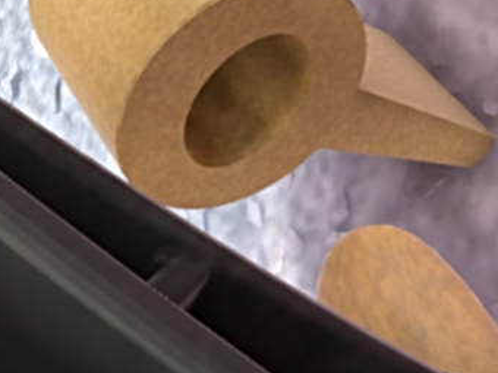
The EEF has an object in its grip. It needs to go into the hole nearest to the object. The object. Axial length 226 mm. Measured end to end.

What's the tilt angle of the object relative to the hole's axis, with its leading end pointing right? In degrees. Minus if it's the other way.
+6

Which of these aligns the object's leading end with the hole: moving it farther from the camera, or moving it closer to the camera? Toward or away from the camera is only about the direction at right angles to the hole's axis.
closer

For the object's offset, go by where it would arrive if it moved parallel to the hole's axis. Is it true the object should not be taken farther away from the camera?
Yes

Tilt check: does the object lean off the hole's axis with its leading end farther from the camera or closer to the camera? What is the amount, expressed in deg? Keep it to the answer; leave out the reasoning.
farther, 11 deg

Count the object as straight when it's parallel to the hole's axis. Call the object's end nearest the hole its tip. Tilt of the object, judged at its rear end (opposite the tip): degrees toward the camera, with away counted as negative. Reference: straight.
11°

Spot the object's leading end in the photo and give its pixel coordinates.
(348, 244)

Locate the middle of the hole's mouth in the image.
(249, 102)

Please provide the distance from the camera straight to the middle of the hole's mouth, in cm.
16.5 cm

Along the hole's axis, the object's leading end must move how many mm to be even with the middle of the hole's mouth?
28.1 mm

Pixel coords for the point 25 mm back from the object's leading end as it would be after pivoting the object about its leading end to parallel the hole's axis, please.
(427, 341)

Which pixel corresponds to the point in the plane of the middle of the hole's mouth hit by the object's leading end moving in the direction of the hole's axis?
(271, 151)
